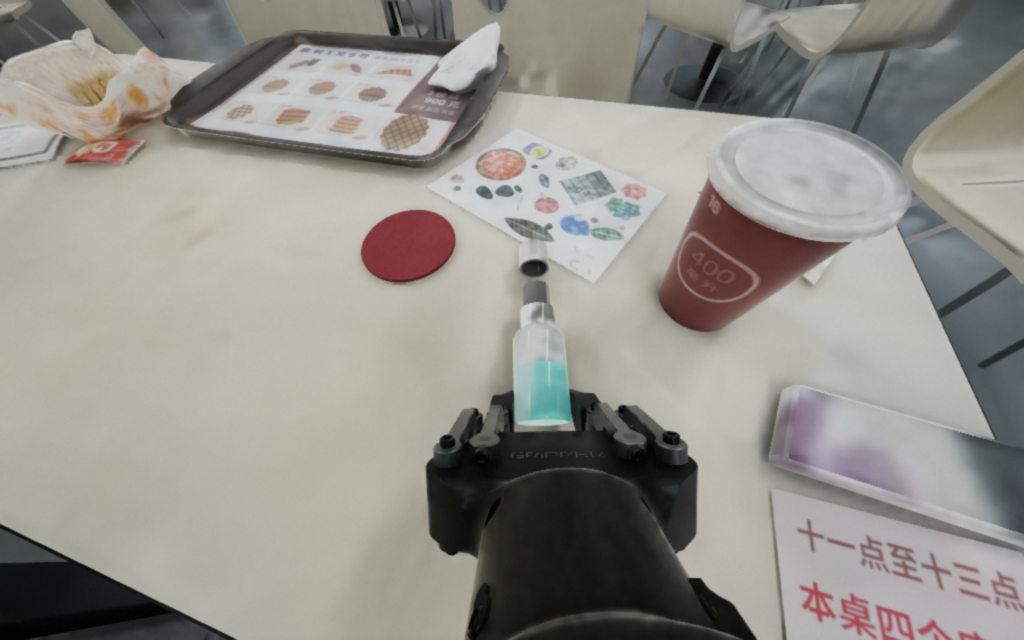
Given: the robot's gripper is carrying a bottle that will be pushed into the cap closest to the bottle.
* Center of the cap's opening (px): [534, 268]
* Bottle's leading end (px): [535, 287]
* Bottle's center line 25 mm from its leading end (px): [537, 316]
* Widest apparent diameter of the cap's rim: 25 px
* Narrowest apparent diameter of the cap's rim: 16 px
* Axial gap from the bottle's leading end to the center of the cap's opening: 28.2 mm
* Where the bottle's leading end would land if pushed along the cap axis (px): [534, 258]
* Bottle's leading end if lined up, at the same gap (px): [535, 296]
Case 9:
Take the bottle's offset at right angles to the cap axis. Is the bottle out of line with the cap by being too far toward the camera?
Yes
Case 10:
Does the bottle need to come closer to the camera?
No.
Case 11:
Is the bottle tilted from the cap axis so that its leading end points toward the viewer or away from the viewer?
Toward
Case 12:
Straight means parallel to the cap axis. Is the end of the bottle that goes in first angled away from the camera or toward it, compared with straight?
toward
